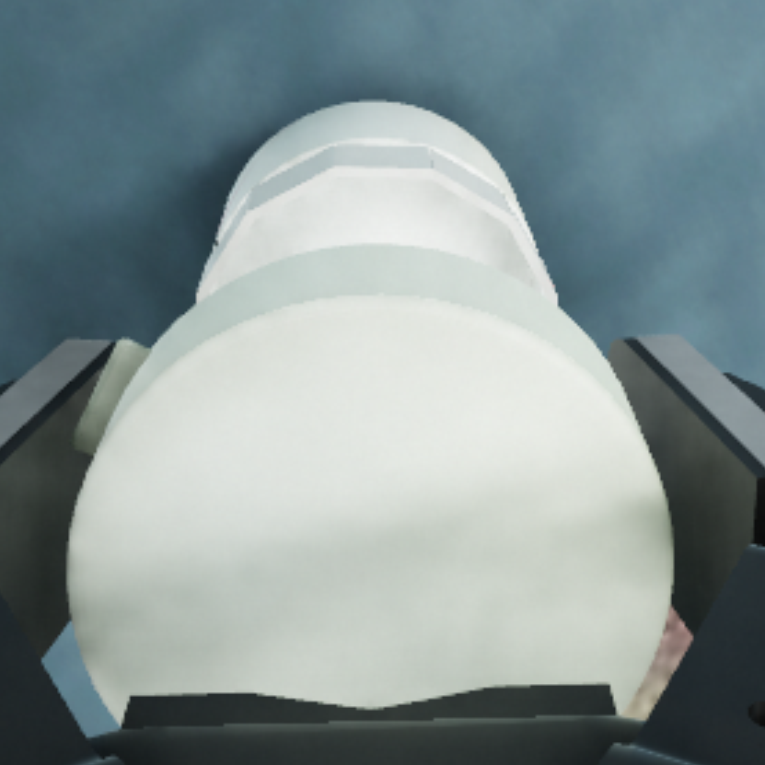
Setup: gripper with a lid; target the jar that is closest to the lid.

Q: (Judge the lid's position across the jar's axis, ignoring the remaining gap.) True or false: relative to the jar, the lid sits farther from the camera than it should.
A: False
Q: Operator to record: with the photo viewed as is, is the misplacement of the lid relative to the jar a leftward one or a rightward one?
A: Leftward
